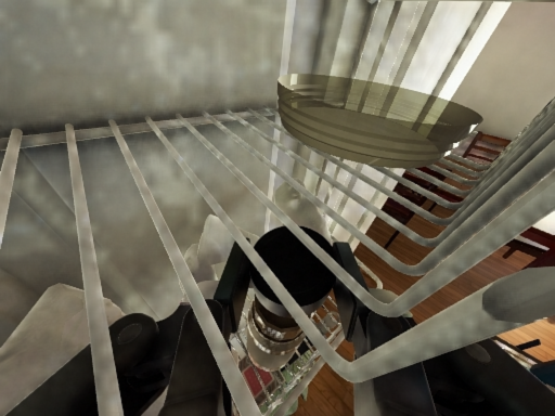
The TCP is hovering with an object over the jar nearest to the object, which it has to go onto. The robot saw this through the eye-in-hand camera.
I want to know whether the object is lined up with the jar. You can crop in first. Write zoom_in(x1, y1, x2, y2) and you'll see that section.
zoom_in(220, 210, 390, 380)
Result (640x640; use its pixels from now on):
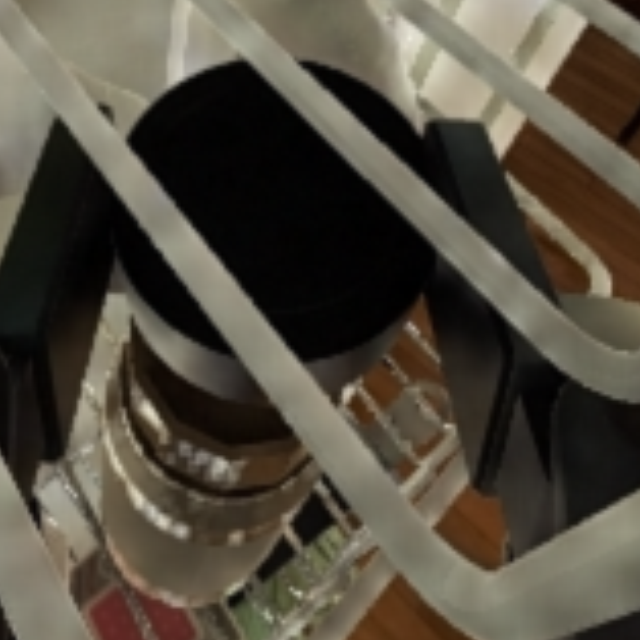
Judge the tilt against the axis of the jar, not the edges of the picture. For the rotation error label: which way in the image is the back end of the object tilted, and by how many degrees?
Left, 5°
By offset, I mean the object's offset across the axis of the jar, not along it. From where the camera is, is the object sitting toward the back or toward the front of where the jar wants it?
back
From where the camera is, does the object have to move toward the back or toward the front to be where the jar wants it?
front
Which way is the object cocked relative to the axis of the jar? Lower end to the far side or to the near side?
far side
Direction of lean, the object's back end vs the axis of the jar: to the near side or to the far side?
near side
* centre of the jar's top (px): [240, 332]
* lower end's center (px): [267, 244]
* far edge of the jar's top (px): [267, 236]
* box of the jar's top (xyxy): [129, 232, 349, 458]
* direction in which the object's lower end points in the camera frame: [0.02, 0.69, 0.72]
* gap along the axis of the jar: 26.5 mm
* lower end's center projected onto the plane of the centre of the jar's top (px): [245, 322]
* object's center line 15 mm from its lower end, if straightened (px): [283, 187]
